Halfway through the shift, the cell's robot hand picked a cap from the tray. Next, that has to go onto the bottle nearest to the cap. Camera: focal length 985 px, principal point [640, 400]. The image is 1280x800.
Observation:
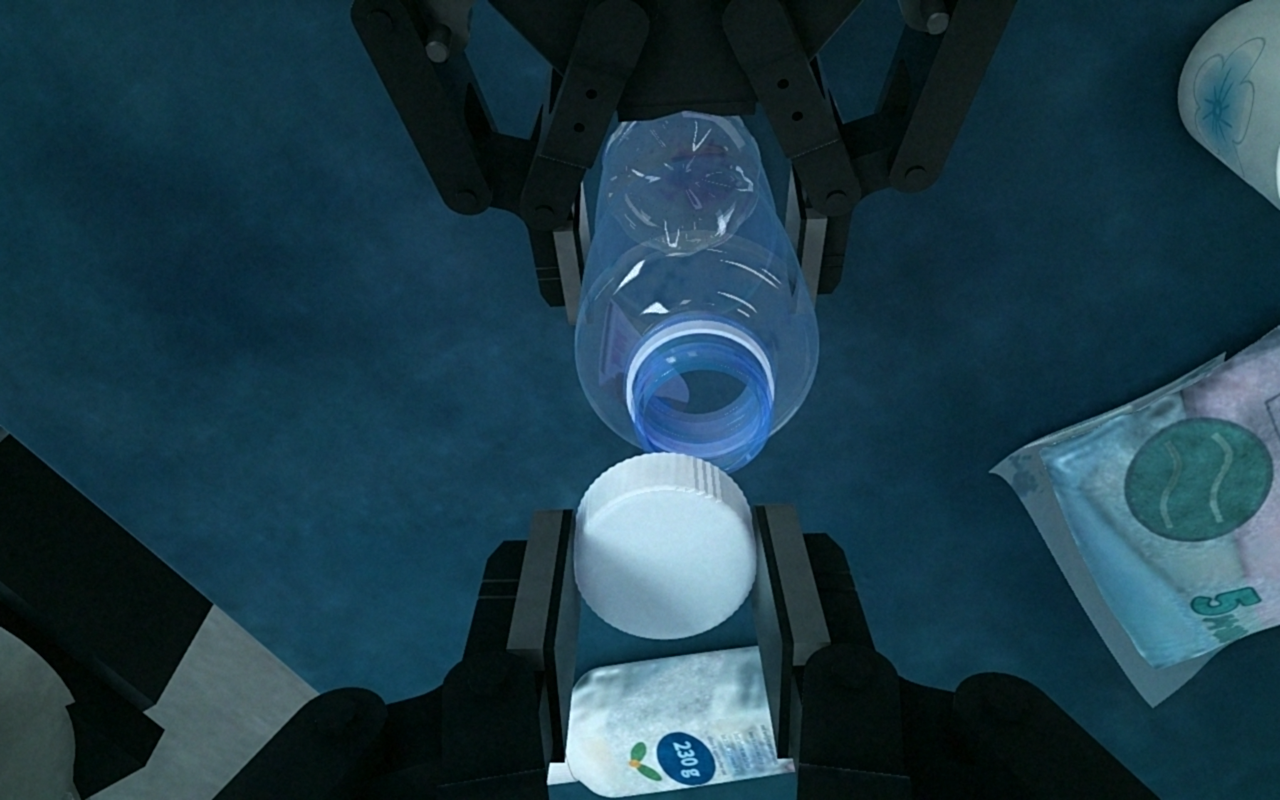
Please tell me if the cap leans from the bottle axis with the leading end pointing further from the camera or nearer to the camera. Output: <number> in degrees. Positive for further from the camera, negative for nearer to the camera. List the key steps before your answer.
Leading end at [663, 529]
10 mm back along its center line: [665, 562]
If it were straight, that would be at [664, 565]
The difference has a component of 3.1 px nearer to the camera
At about 4.67 px/mm, that's 3.1 / 4.67 = 0.7 mm
Its tail end leans asin(0.7 / 10) = 4° that way, so its leading end points further from the camera
Answer: 4

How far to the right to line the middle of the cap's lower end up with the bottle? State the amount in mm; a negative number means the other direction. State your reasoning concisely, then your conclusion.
Leading end at [663, 529], bottle at [702, 422]
Gap along the axis ≈ 29.8 mm
Pushed straight on, it lands at [661, 441]
Its miss has a component of 41.7 px to the left
Scale that way ≈ 4.93 px/mm
Offset = 41.7 / 4.93 = 8.5 mm
Answer: 8.5

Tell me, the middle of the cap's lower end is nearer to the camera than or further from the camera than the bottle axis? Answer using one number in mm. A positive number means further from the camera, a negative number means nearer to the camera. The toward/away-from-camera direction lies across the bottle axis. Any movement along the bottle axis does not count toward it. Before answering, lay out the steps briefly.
Leading end at [663, 529], bottle at [702, 422]
Gap along the axis ≈ 29.8 mm
Pushed straight on, it lands at [661, 441]
Its miss has a component of 16.4 px further from the camera
Scale that way ≈ 4.21 px/mm
Offset = 16.4 / 4.21 = 3.9 mm
Answer: 3.9
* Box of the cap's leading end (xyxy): [574, 451, 752, 602]
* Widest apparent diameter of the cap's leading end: 178 px
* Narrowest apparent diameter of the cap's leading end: 149 px
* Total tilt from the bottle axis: 4°
